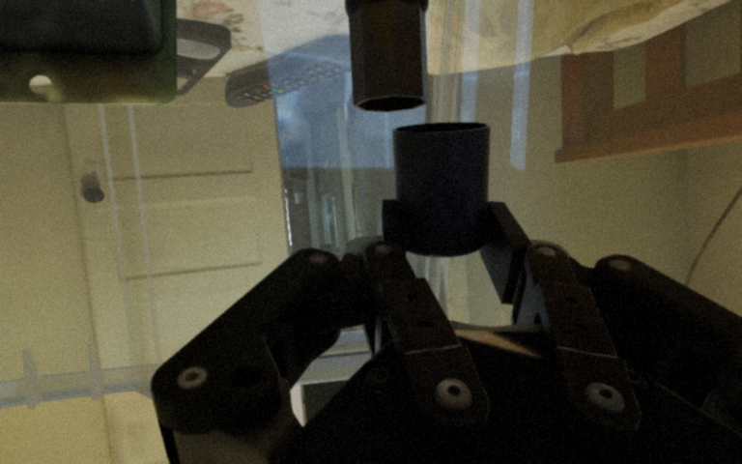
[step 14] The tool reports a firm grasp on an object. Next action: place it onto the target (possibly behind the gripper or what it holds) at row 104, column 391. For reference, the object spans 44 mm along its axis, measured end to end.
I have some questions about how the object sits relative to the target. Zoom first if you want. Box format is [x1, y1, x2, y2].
[350, 10, 620, 280]
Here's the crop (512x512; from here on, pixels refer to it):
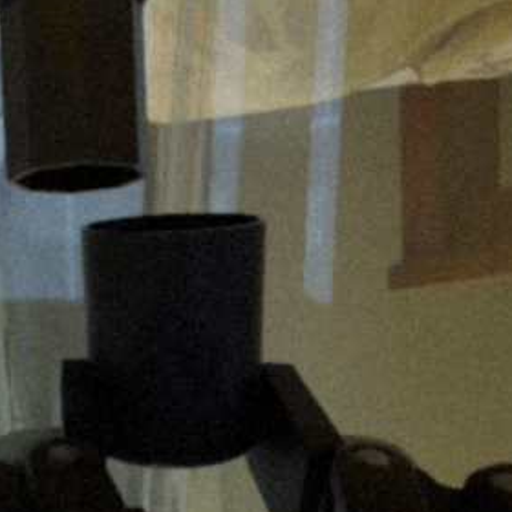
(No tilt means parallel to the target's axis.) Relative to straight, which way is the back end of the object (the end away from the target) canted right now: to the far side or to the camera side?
Far side
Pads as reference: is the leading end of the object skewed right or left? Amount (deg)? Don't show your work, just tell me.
Left, 5°
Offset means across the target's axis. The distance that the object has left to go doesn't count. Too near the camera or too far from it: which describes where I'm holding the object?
Too near the camera.
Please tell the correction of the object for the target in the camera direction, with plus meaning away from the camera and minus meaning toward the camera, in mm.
+10.5 mm
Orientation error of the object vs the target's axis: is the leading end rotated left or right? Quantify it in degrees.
Right, 1°
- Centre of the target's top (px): (78, 179)
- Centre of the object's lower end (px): (171, 222)
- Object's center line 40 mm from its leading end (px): (173, 423)
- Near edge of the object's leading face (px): (177, 232)
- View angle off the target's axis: 78°
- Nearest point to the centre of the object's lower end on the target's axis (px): (81, 236)
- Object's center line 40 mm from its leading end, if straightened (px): (180, 433)
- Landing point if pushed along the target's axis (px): (169, 160)
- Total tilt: 14°
